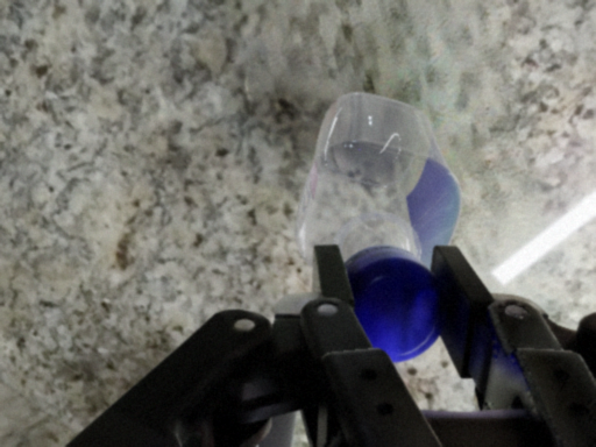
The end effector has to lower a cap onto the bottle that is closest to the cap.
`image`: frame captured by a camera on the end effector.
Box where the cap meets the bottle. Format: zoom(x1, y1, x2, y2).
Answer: zoom(300, 190, 490, 380)
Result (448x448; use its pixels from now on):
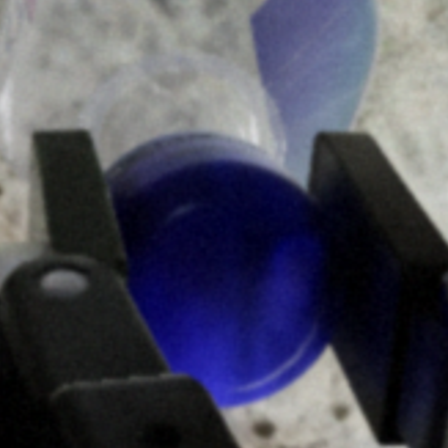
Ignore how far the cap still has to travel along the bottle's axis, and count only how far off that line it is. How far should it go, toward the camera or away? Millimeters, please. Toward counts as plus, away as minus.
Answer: -5.3 mm
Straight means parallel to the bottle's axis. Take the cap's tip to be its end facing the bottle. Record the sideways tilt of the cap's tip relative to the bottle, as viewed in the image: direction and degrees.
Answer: Left, 9°
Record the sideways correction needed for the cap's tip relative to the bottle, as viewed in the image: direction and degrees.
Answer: Right, 9°
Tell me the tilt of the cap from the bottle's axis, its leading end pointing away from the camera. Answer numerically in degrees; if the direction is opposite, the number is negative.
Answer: 14
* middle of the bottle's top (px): (182, 211)
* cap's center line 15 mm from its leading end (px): (217, 282)
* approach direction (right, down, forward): [0.10, -0.39, 0.91]
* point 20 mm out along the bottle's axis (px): (186, 286)
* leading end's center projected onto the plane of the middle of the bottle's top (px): (188, 177)
